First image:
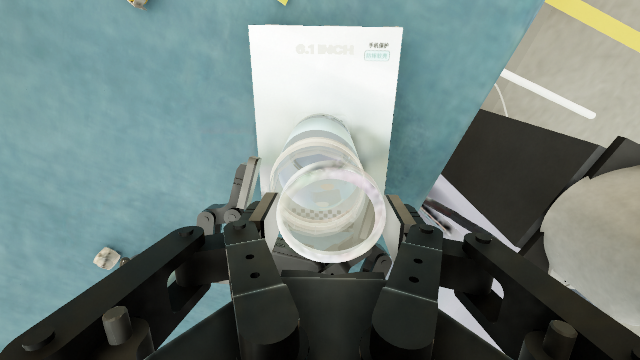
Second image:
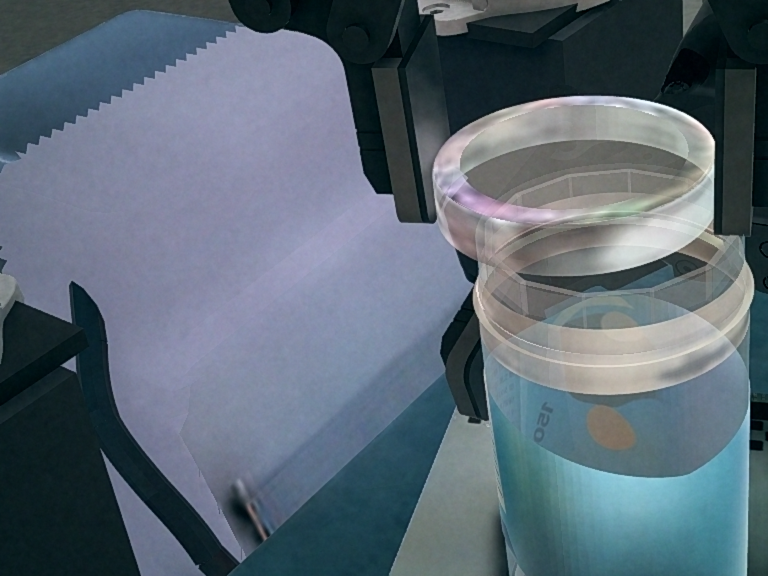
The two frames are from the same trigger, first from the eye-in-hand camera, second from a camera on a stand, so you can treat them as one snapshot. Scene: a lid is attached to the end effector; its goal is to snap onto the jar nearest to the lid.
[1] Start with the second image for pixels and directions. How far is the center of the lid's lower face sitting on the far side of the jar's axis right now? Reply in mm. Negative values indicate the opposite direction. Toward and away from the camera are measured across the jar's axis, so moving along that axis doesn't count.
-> 9.2
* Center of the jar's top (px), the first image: [316, 194]
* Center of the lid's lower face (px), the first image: [330, 209]
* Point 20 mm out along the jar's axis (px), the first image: [315, 213]
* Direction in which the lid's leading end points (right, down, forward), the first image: [0.02, -0.39, 0.92]
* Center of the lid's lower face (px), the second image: [574, 202]
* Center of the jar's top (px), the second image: [607, 229]
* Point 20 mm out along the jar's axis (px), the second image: [602, 136]
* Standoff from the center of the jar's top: 1.5 mm
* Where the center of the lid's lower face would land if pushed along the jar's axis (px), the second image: [575, 208]
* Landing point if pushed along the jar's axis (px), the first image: [330, 207]
